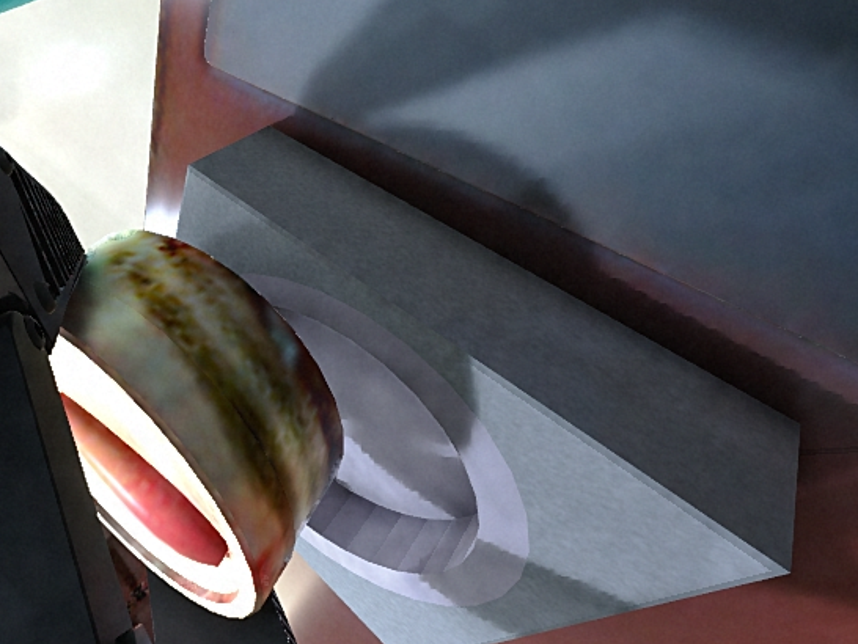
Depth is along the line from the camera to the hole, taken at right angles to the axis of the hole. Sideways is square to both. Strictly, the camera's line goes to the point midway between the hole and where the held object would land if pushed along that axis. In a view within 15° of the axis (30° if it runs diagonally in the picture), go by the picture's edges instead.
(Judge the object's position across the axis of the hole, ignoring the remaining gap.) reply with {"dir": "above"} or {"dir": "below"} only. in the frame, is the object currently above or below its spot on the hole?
{"dir": "above"}
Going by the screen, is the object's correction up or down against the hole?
The correction is down on the screen.
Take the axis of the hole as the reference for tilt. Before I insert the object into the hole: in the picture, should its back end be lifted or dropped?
Lifted
